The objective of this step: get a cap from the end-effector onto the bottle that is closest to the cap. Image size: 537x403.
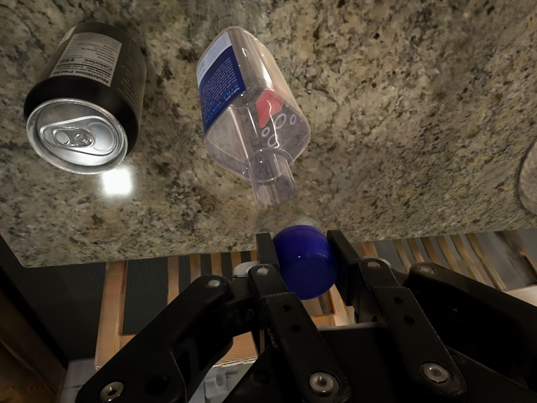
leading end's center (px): (298, 249)
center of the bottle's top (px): (275, 191)
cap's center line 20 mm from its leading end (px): (305, 276)
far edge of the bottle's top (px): (279, 205)
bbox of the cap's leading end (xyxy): [268, 224, 327, 272]
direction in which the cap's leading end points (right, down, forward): [-0.10, -0.50, 0.86]
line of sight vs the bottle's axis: 46°
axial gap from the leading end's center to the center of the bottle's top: 37.8 mm
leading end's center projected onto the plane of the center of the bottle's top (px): (281, 198)
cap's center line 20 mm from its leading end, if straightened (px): (309, 283)

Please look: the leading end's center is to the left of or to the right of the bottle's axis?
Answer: right

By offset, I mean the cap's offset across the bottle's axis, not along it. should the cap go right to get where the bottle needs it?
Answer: no

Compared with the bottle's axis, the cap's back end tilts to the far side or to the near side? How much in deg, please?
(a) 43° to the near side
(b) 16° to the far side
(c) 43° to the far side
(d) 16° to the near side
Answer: d

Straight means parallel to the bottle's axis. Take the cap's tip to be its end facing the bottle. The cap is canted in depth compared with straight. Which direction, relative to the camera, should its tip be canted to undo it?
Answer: Toward the camera

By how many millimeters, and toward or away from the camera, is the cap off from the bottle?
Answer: 7.0 mm away from the camera.

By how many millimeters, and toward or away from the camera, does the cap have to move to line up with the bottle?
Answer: 7.0 mm toward the camera.
